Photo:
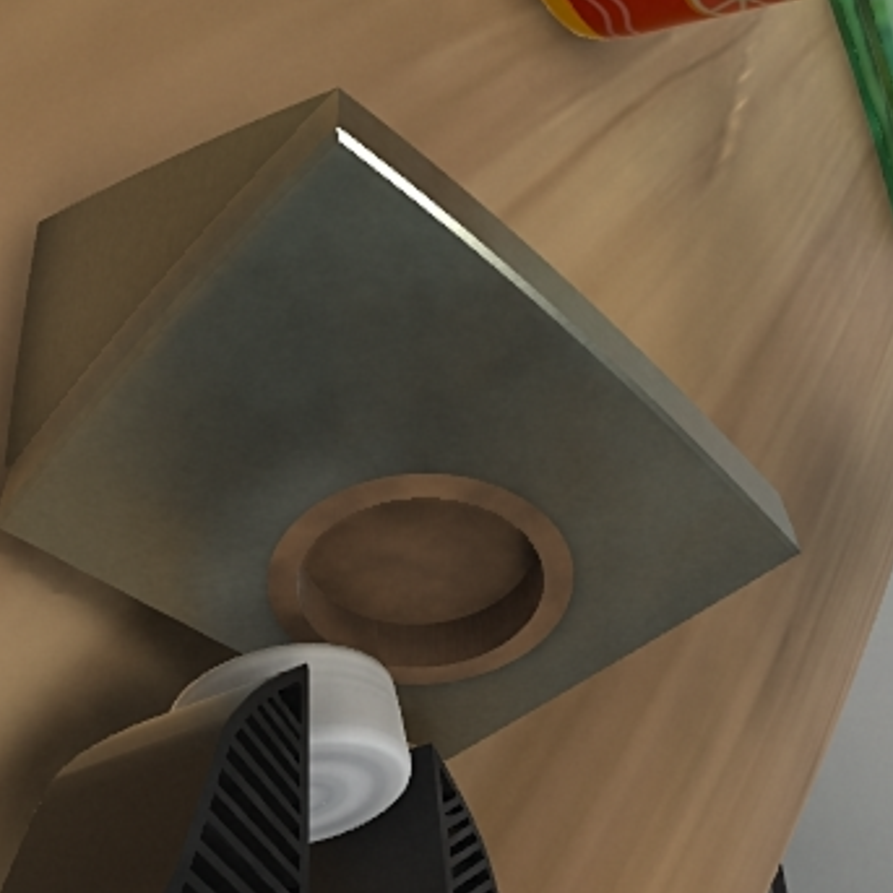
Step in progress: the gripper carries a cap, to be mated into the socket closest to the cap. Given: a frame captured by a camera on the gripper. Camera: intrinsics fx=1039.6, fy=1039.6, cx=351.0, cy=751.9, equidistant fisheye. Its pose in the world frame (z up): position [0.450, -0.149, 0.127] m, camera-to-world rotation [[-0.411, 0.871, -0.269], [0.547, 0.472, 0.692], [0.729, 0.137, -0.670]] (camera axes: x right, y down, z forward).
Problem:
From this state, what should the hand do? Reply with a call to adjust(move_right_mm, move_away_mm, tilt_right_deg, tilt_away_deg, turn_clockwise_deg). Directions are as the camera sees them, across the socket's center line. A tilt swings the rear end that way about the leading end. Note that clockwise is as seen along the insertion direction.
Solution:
adjust(18.3, -15.5, -13, -4, 0)
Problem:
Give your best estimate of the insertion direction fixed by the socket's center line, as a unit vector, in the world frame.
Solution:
[-0.87, 0.00, -0.49]
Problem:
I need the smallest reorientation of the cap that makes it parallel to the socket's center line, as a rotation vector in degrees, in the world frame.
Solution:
[5, 8, -9]
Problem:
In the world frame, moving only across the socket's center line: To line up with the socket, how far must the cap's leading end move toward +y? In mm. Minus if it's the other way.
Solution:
-2.8
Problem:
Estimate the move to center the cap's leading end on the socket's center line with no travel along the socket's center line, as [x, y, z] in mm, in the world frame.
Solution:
[-11.6, -2.8, 20.8]
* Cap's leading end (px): (281, 712)
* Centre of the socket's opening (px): (420, 590)
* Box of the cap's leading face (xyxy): [167, 642, 393, 770]
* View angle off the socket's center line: 47°
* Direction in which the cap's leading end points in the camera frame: [-0.22, -0.85, 0.48]
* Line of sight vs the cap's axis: 58°
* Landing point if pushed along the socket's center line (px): (284, 664)
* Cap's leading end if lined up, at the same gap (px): (423, 639)
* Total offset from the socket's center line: 24.0 mm
